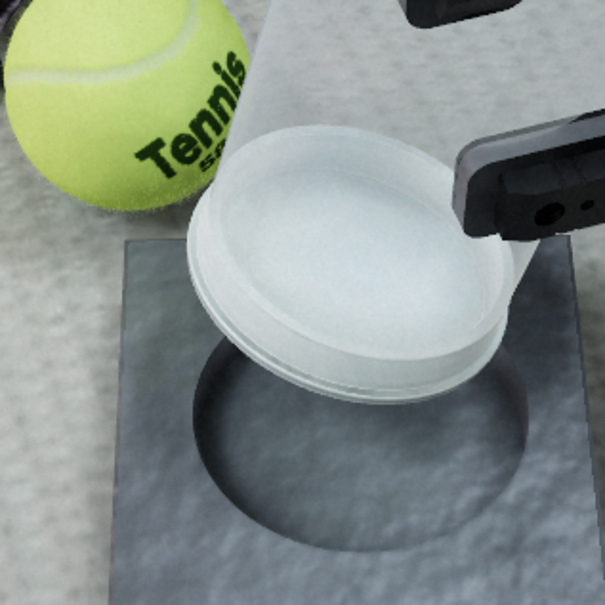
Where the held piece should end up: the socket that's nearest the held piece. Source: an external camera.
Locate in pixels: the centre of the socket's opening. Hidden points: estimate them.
x=360, y=411
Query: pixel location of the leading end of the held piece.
x=347, y=276
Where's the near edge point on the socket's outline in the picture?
x=357, y=552
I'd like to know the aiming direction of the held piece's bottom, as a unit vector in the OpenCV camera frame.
[-0.26, 0.60, 0.76]
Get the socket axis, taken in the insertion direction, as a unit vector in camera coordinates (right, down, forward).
[0.00, 0.56, 0.83]
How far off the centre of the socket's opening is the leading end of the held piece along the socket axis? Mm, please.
30 mm
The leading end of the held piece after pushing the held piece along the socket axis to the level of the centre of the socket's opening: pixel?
x=345, y=355
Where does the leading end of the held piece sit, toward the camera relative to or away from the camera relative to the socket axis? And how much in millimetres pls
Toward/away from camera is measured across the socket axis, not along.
17 mm away
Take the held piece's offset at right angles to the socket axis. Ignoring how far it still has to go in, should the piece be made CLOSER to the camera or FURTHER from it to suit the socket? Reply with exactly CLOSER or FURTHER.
CLOSER
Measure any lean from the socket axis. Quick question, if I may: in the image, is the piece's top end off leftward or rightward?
It is off 15.3° rightward.
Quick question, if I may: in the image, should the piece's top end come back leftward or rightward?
It should come back 15.3° leftward.
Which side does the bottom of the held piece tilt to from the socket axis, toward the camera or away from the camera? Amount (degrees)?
4.4° toward
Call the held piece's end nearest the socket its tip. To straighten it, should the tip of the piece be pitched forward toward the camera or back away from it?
The tip should be pitched back away from the camera.
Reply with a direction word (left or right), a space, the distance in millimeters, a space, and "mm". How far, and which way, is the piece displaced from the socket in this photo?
left 4 mm
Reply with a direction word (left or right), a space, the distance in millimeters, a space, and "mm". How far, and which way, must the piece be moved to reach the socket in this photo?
right 4 mm
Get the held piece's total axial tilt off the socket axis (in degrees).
15.9
